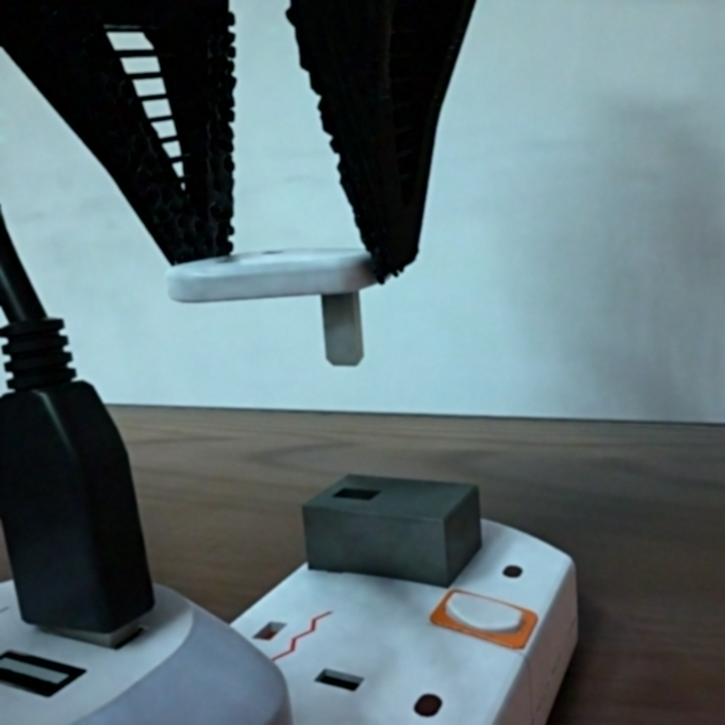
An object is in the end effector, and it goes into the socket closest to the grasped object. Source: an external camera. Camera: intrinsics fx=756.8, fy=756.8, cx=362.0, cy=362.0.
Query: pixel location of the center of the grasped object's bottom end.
(345, 365)

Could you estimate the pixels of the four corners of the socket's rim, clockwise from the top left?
(330, 496), (343, 487), (382, 491), (369, 500)

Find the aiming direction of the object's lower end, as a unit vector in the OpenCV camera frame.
[0.07, 0.97, 0.22]

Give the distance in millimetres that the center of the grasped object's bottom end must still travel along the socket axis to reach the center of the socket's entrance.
33.8 mm

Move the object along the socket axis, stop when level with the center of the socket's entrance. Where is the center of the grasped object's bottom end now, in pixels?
(357, 506)

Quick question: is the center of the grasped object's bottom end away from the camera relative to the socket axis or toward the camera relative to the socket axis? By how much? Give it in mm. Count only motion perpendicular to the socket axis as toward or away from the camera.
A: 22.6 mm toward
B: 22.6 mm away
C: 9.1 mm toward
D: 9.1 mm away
C

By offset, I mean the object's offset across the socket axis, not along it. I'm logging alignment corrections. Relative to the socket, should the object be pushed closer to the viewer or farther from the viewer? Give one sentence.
It should be pushed farther from the viewer.

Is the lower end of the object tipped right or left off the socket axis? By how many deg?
0°

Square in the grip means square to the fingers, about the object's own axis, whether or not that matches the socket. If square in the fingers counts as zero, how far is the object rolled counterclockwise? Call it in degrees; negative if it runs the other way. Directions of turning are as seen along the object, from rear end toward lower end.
2

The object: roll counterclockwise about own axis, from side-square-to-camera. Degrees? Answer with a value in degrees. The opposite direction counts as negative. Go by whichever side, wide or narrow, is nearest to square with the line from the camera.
-26

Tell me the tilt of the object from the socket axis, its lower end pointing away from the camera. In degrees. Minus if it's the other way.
3

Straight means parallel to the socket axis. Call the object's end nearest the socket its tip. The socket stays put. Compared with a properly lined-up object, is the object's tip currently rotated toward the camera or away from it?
The tip is rotated 3° away from the camera.
